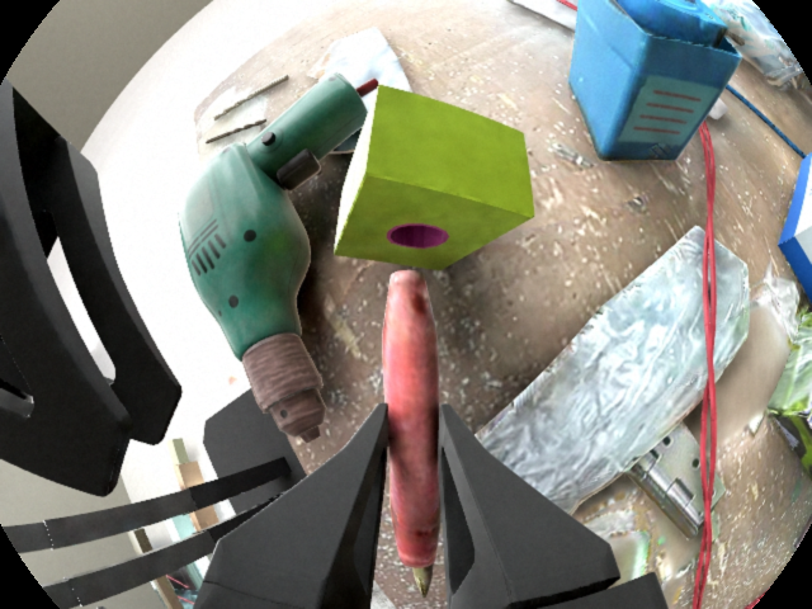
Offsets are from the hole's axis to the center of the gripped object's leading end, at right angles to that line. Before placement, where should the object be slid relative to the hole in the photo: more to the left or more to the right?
It should be slid more to the right.

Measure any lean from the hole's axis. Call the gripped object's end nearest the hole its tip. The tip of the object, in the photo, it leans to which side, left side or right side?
left
